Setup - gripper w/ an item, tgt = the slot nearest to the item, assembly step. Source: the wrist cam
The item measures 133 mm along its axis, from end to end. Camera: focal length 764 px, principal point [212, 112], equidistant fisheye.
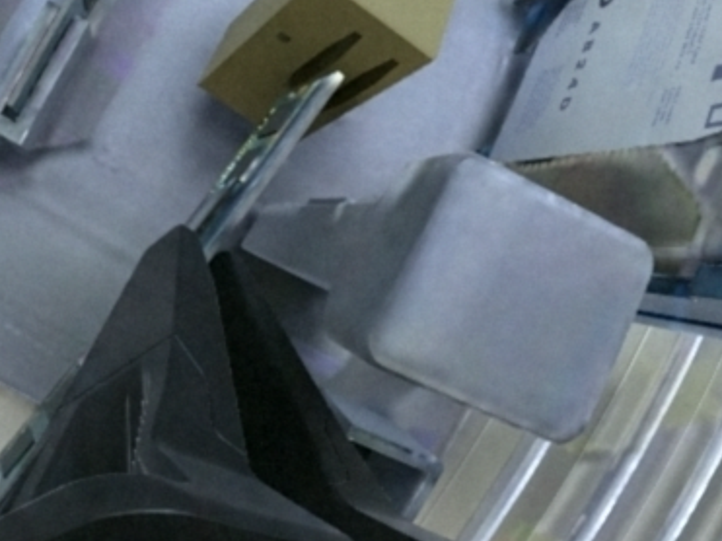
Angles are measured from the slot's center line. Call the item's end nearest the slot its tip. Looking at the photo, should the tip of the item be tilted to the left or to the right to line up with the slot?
To the left.
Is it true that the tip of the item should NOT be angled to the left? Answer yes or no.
no
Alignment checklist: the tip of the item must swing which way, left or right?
left
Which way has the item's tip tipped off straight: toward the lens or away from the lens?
Toward the lens, by 9°.
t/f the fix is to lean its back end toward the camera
true
